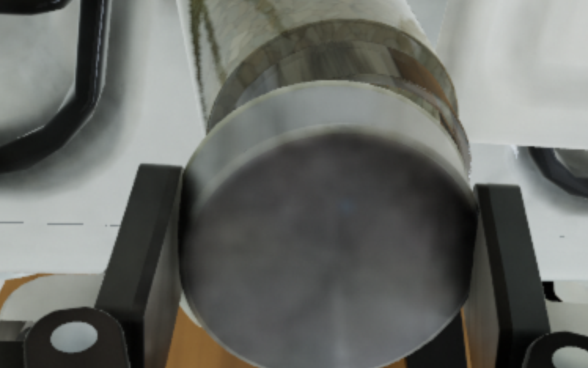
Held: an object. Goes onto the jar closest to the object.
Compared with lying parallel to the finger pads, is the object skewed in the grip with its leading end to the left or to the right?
left
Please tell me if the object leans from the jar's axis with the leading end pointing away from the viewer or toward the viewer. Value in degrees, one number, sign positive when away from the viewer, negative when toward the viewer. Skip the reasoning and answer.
3
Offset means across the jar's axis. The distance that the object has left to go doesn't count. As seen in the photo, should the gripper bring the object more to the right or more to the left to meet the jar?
It should bring it more to the right.
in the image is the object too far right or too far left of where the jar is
too far left
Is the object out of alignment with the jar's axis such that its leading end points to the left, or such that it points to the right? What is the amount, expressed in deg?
right, 4°
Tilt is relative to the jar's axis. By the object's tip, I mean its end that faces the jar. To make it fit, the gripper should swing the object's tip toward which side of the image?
Left
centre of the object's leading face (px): (323, 209)
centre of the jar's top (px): (353, 183)
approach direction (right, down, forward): [-0.19, -0.49, 0.85]
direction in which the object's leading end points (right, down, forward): [-0.12, -0.47, 0.88]
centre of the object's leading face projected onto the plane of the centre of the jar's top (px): (319, 199)
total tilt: 5°
